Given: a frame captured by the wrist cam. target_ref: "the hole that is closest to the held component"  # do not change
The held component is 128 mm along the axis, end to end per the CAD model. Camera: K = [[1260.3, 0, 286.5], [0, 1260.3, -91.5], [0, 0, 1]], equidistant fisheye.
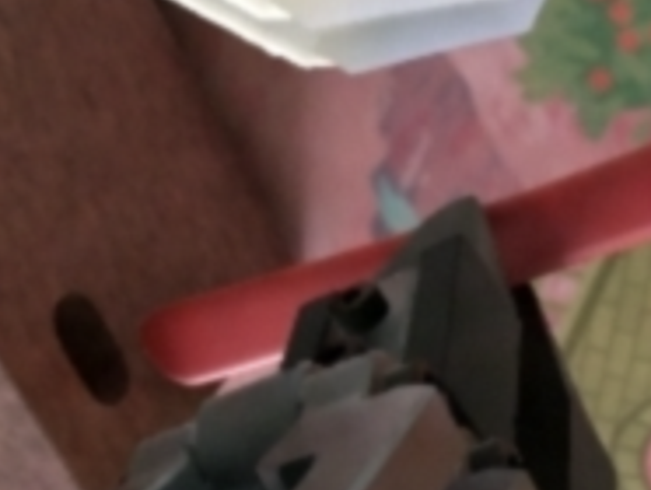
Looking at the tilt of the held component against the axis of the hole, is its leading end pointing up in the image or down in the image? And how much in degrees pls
Down, 3°

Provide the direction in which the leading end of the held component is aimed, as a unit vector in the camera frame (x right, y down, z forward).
[-0.75, 0.42, 0.51]

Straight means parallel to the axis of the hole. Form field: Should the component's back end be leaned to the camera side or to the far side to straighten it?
The back end should be leaned 5° to the far side.

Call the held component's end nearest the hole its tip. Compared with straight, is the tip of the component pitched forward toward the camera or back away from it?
The tip is pitched back away from the camera.

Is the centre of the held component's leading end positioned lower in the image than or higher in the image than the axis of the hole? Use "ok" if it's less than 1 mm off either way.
Lower

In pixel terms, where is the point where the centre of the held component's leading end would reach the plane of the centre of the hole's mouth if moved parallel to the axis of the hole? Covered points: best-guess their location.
(132, 358)

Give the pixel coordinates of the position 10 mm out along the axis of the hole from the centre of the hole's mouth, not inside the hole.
(140, 338)

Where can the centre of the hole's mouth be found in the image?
(92, 349)

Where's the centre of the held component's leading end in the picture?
(151, 353)

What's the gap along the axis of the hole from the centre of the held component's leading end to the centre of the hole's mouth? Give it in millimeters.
4.1 mm

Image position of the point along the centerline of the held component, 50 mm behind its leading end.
(403, 277)

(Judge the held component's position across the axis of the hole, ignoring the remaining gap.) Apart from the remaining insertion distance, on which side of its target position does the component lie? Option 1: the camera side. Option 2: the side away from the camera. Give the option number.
2

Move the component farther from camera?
No

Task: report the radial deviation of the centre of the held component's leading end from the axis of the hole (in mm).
9.5 mm
